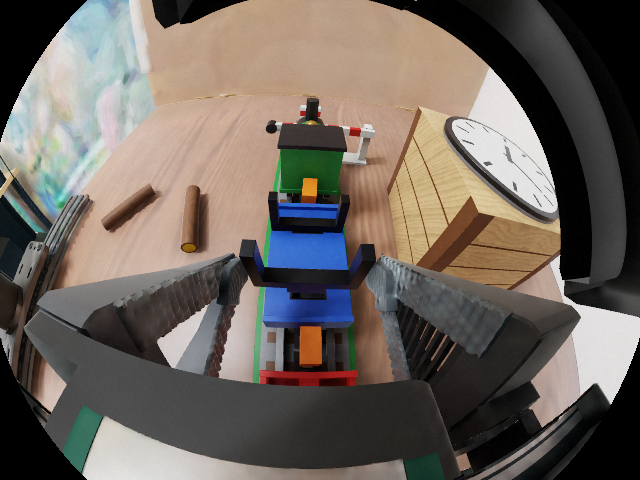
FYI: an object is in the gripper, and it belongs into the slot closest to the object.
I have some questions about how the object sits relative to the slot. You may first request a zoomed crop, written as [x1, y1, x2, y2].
[250, 220, 360, 330]
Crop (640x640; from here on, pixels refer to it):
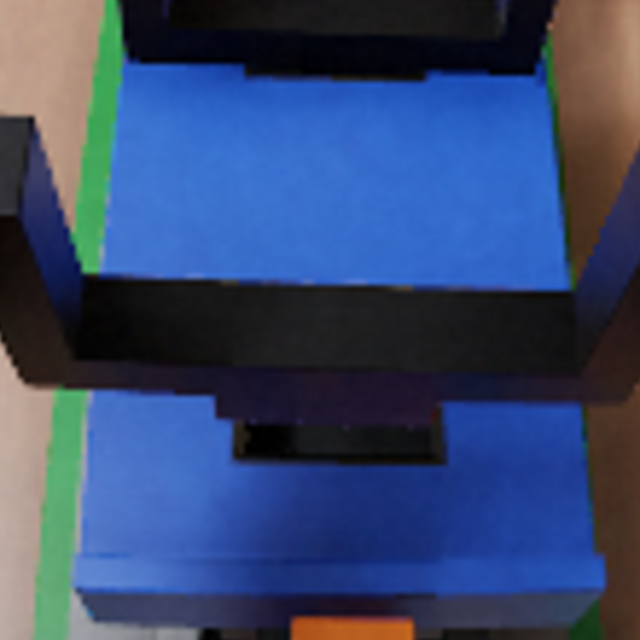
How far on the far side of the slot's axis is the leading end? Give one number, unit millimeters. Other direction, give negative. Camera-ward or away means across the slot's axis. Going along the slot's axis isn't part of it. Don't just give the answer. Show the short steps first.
Leading end at [323, 393], slot at [338, 414]
Gap along the axis ≈ 22.2 mm
Pushed straight in, it lands at [316, 469]
Its miss has a component of 56.9 px toward the camera
Scale that way ≈ 8.36 px/mm
Offset = 56.9 / 8.36 = 6.8 mm
Final answer: -6.8
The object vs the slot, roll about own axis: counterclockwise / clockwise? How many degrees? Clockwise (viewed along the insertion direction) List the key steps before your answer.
Across its leading end, its midline runs from [222, 389] to [425, 395]
Matched to the slot, that would run from [222, 391] to [425, 393]
So it's rolled about 1° clockwise
Final answer: Clockwise, 1 deg
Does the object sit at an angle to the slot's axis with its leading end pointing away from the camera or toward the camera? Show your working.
If it were straight, the object would be seen about 23° from end-on
It's seen about 20° from end-on
Its top leans 23 - 20 = 3° toward the camera, so its leading end points away from the camera
Final answer: Away
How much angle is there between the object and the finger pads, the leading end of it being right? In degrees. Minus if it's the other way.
0
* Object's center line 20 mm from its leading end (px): [329, 311]
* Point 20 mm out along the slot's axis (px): [347, 340]
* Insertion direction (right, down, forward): [-0.09, 0.56, 0.82]
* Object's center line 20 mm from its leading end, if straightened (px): [332, 300]
